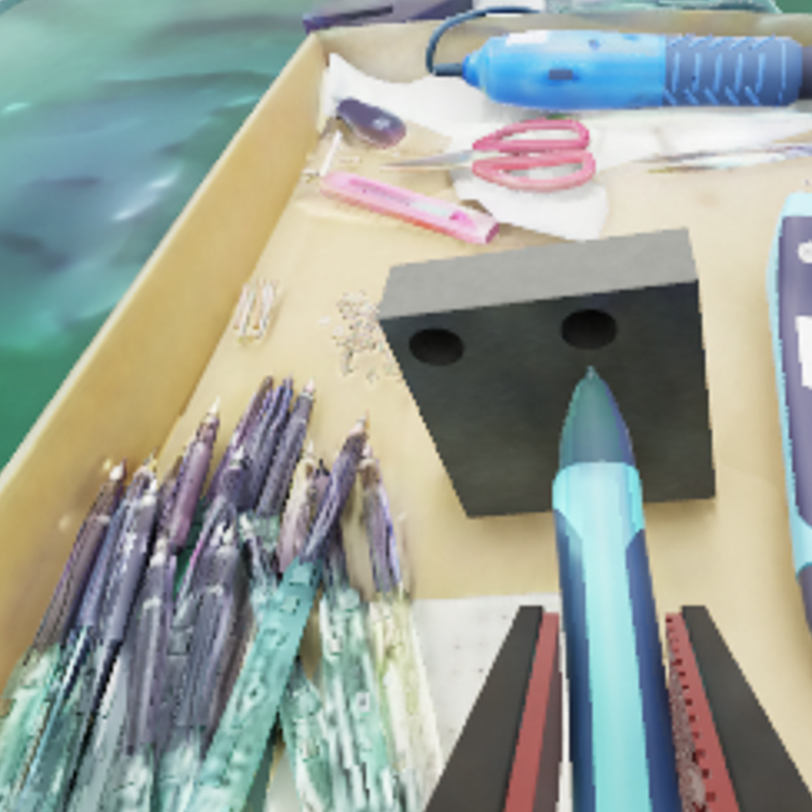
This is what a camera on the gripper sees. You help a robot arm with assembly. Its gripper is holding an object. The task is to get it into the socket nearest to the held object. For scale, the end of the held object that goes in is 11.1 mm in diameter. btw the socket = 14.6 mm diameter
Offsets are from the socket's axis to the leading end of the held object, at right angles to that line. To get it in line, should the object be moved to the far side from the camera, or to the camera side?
To the camera side, 10 mm.
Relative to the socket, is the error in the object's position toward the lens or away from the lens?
Away from the lens
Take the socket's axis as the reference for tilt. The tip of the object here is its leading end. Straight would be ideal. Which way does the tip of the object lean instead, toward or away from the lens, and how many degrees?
Toward the lens, 4.1°
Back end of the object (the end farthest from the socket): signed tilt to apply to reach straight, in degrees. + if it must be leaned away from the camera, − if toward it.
-4.1°
